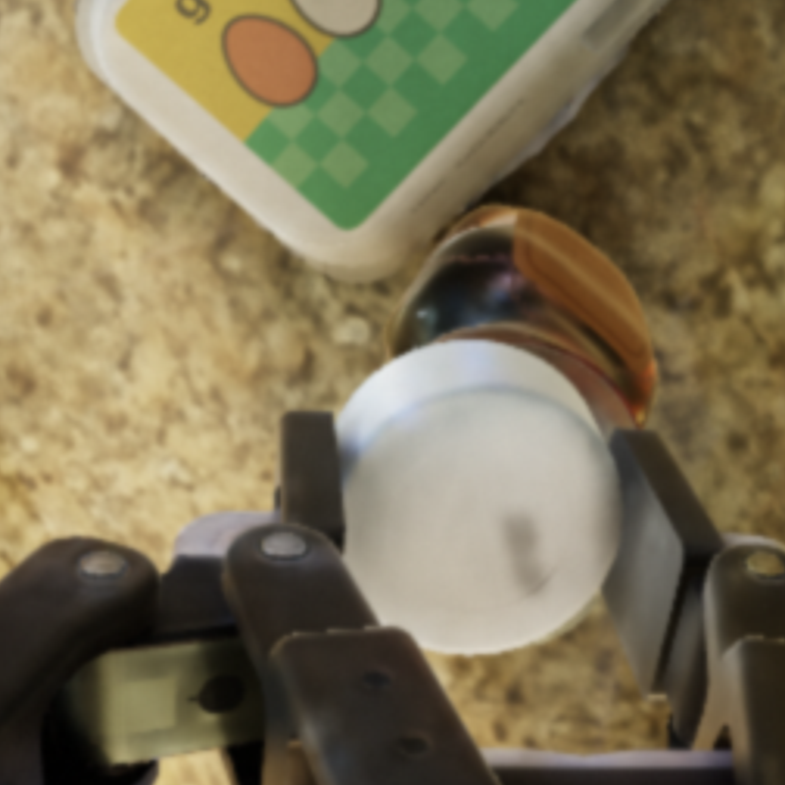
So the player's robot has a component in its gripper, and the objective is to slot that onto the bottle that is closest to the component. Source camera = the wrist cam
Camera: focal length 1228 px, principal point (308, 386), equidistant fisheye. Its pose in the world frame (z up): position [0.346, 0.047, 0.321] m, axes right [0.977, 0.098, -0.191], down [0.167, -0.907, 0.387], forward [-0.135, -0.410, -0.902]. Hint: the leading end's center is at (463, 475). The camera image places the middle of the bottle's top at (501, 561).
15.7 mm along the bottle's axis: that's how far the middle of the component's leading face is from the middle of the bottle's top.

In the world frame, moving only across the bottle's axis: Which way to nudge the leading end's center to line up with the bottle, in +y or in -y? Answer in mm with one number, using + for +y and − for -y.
-22.6
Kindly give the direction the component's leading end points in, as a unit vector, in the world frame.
[-0.17, -0.13, -0.98]
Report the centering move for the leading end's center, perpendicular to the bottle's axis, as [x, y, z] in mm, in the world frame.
[8.7, -22.6, 0.0]
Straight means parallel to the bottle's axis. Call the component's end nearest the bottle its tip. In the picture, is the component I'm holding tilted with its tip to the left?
Yes
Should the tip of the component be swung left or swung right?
It should be swung right.
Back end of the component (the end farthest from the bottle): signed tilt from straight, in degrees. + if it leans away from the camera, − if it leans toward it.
-7°
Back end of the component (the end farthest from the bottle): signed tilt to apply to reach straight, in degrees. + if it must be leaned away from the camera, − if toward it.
7°
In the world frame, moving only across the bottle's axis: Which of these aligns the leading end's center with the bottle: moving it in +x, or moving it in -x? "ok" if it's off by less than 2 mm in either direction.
+x
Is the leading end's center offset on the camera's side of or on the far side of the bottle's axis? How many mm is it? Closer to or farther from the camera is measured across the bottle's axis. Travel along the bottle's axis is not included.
23.0 mm to the camera's side
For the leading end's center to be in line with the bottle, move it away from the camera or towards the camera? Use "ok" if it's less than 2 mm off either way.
Away
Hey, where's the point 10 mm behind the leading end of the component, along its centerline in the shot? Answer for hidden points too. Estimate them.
(472, 502)
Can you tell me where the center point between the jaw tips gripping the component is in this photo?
(466, 477)
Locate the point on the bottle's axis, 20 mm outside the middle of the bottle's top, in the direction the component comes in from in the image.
(494, 629)
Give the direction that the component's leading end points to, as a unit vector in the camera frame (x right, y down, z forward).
[0.00, -0.29, 0.96]
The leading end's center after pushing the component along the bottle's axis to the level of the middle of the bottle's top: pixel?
(471, 430)
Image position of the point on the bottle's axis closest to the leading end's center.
(496, 613)
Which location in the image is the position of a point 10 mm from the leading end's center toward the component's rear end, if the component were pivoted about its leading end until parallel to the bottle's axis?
(458, 508)
